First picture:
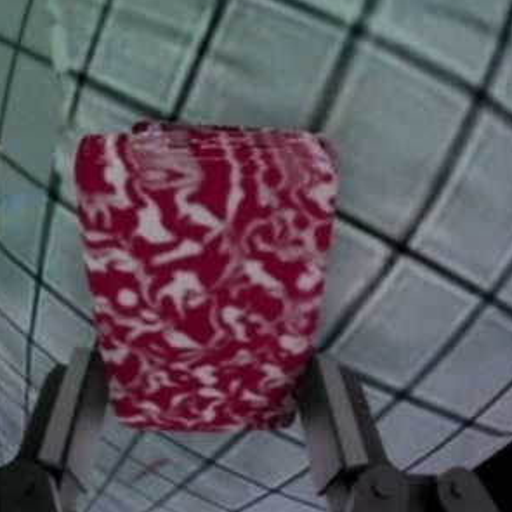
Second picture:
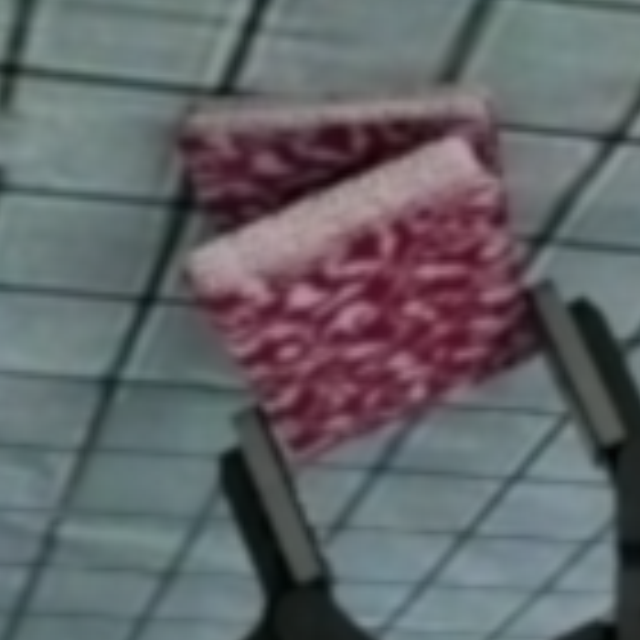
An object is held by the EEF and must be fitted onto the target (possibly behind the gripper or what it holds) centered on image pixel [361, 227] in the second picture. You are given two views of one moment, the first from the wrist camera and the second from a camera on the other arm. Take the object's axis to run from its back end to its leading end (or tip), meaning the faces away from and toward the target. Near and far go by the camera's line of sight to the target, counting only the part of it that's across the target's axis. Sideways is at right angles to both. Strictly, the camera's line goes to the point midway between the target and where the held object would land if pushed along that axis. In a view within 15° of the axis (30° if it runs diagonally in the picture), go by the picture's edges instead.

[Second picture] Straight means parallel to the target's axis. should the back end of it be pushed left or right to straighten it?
left

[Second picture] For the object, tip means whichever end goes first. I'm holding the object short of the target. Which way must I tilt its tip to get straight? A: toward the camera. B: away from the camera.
A

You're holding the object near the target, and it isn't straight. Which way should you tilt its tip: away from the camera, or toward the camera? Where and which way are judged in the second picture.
toward

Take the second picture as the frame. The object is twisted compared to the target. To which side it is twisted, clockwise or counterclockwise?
Counterclockwise

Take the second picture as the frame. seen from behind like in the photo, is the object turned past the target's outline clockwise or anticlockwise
anticlockwise

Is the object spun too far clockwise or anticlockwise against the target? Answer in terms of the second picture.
anticlockwise
